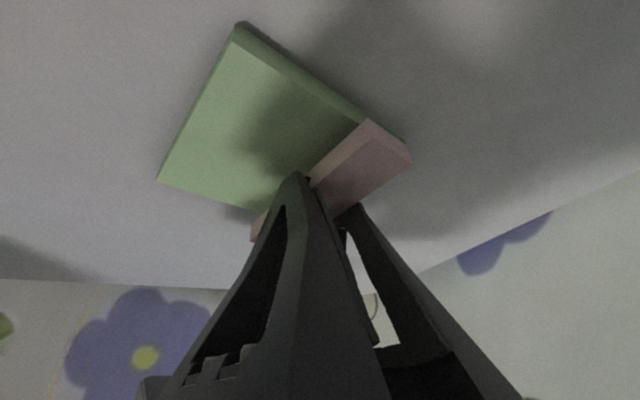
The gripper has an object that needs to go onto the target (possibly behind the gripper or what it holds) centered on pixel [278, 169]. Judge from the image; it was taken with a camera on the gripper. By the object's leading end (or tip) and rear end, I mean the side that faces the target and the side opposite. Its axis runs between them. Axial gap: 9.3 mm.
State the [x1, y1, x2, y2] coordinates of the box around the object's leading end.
[251, 117, 406, 235]

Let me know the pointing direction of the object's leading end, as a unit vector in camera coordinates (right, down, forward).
[-0.05, -0.80, 0.59]

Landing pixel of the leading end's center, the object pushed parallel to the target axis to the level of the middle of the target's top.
[316, 172]

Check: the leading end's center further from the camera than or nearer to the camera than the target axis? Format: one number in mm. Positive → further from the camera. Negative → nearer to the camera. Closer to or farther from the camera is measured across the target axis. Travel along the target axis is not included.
2.2

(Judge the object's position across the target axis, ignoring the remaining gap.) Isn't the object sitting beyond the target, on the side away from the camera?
Yes

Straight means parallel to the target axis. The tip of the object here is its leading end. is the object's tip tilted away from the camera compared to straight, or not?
yes

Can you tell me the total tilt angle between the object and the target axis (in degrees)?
5.2°
